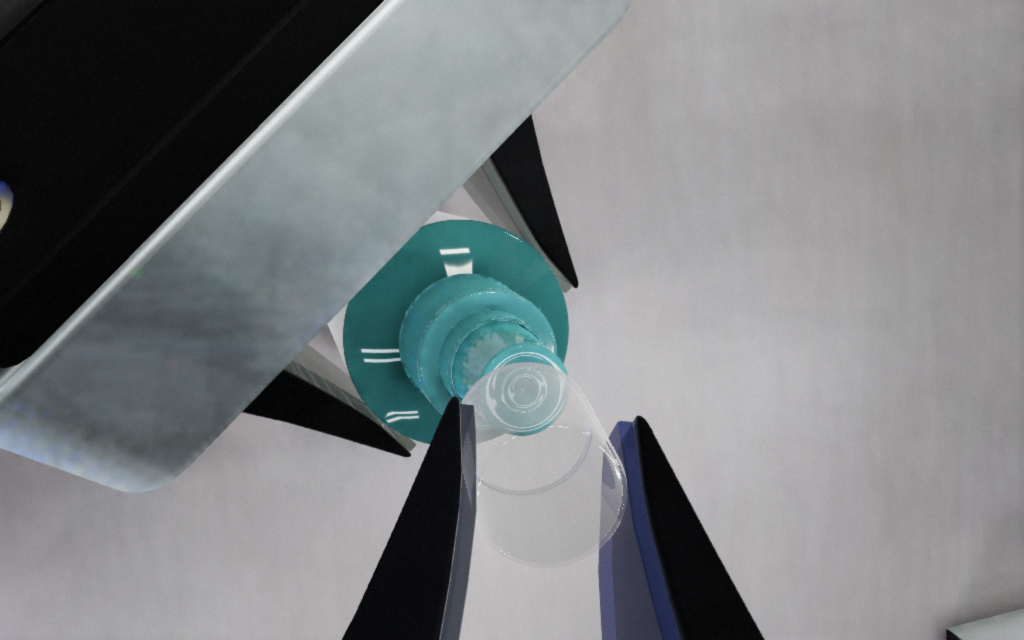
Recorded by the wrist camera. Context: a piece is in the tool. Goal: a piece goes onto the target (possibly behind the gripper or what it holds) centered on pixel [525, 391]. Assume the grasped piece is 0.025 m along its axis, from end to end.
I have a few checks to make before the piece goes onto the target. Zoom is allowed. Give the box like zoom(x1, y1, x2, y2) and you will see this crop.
zoom(440, 290, 680, 530)
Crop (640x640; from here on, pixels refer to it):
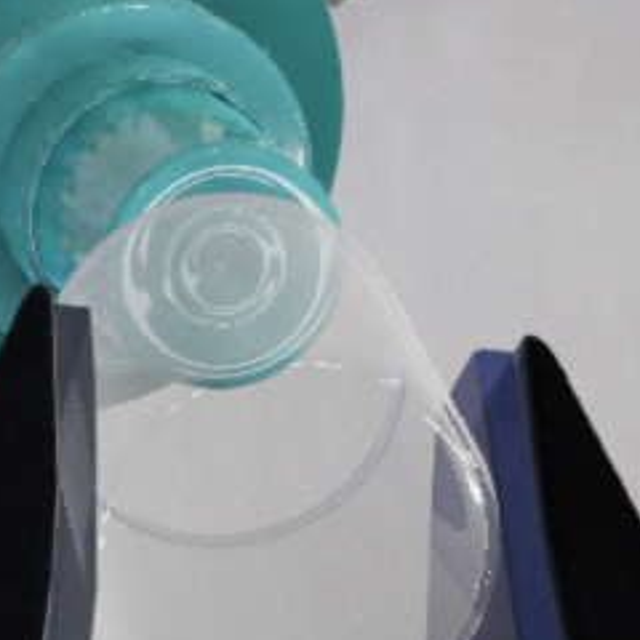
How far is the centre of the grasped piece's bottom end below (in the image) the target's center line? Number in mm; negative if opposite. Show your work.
Leading end at [224, 371], target at [227, 269]
Gap along the axis ≈ 4.4 mm
Pushed straight on, it lands at [204, 349]
Its miss has a component of 78.7 px down in the image
Scale that way ≈ 17.04 px/mm
Offset = 78.7 / 17.04 = 4.6 mm
Answer: +4.6
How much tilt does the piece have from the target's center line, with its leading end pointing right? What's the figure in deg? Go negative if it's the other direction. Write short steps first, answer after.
Leading end at [224, 371]
20 mm back along its center line: [278, 512]
If it were straight, that would be at [336, 490]
The difference has a component of 56.4 px left
At about 20.29 px/mm, that's 56.4 / 20.29 = 2.8 mm
Its rear end leans asin(2.8 / 20) = 8° that way, so its leading end points right
Answer: +8
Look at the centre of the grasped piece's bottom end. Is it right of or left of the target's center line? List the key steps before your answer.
Leading end at [224, 371], target at [227, 269]
Gap along the axis ≈ 4.4 mm
Pushed straight on, it lands at [204, 349]
Its miss has a component of 23.1 px left
Scale that way ≈ 17.02 px/mm
Offset = 23.1 / 17.02 = 1.4 mm
Answer: left
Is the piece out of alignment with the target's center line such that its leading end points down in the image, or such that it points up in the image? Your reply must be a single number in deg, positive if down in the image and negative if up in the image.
-3
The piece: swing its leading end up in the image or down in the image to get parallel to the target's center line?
down
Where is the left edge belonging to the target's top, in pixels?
[101, 277]
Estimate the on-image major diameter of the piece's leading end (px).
372 px
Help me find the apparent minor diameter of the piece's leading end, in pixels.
348 px
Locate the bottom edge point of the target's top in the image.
[227, 394]
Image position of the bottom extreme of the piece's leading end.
[223, 545]
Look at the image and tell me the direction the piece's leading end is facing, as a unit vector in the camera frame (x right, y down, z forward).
[-0.11, -0.22, 0.97]
